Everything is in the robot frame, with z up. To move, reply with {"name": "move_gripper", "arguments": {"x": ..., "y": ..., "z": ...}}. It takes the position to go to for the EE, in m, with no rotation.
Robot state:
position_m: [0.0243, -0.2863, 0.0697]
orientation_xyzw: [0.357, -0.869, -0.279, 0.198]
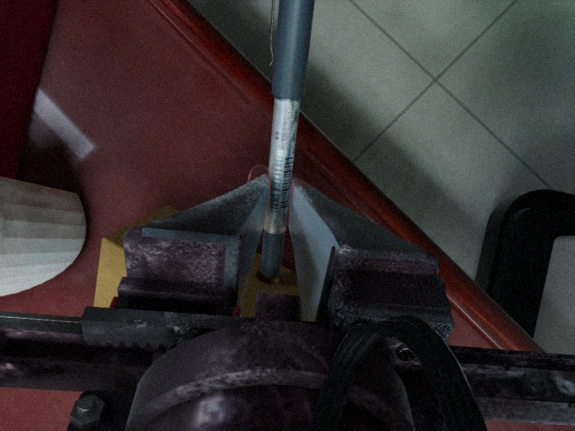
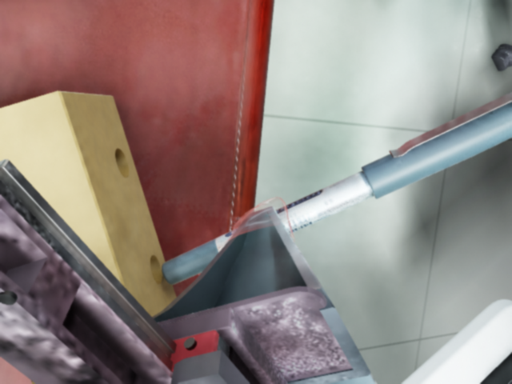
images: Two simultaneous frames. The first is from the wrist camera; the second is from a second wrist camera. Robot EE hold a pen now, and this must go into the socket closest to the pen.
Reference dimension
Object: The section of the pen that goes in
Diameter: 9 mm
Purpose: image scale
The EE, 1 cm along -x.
{"name": "move_gripper", "arguments": {"x": 0.0143, "y": -0.2863, "z": 0.0697}}
